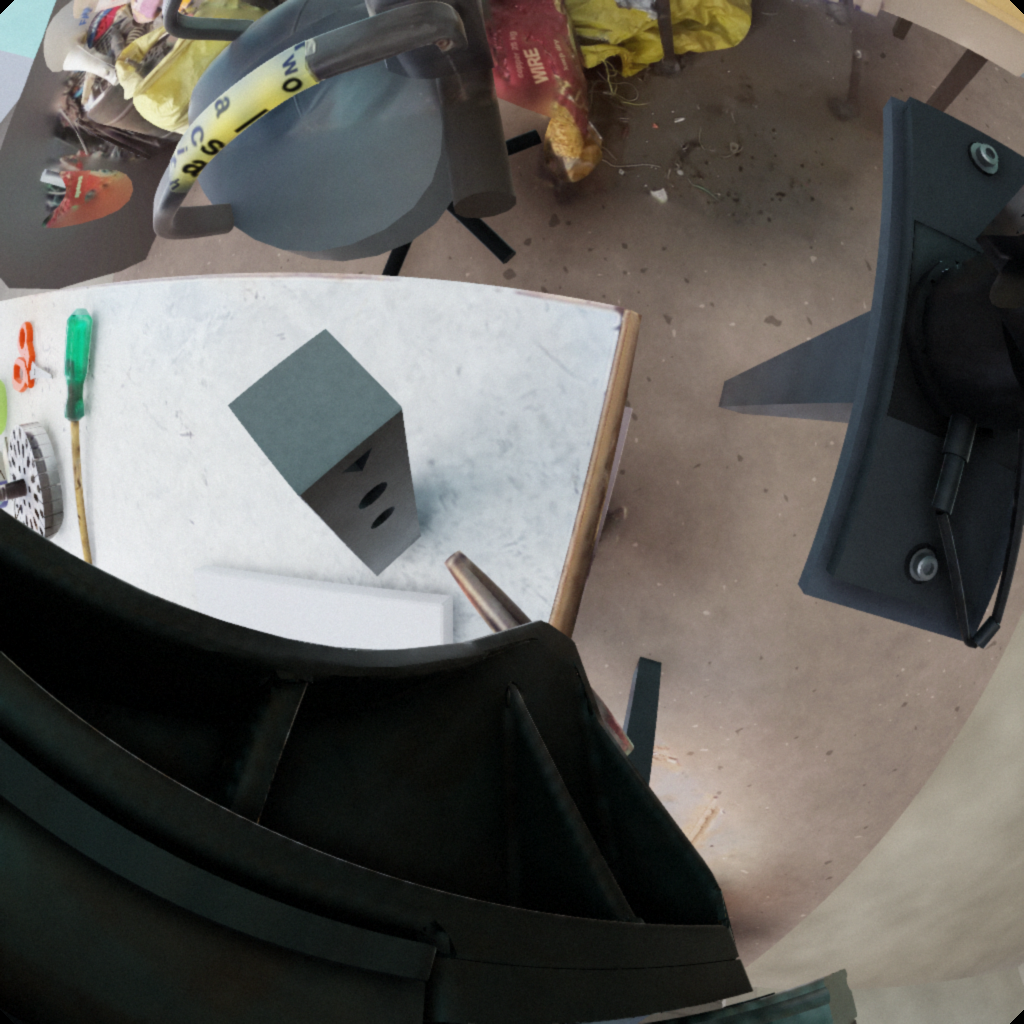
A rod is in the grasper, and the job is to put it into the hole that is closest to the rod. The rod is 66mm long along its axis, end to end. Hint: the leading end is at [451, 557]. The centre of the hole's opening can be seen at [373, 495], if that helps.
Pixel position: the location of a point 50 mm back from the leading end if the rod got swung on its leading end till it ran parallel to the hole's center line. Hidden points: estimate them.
[591, 697]
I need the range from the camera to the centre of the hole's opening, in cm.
12.9 cm
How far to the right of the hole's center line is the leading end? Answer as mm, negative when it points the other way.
4.0
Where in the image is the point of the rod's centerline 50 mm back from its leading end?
[586, 709]
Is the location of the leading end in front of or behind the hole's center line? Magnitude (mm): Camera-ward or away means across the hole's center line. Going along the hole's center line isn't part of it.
In front, 1.8 mm
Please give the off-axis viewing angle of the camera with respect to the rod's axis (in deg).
80°
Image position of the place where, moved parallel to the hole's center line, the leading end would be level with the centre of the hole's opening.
[383, 483]
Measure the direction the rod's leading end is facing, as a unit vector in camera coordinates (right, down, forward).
[-0.66, -0.73, 0.17]
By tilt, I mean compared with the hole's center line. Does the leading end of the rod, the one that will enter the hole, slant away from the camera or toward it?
away
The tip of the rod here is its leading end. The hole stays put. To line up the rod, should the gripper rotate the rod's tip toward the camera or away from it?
Rotate the tip 5° toward the camera.
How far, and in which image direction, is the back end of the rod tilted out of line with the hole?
3° to the left
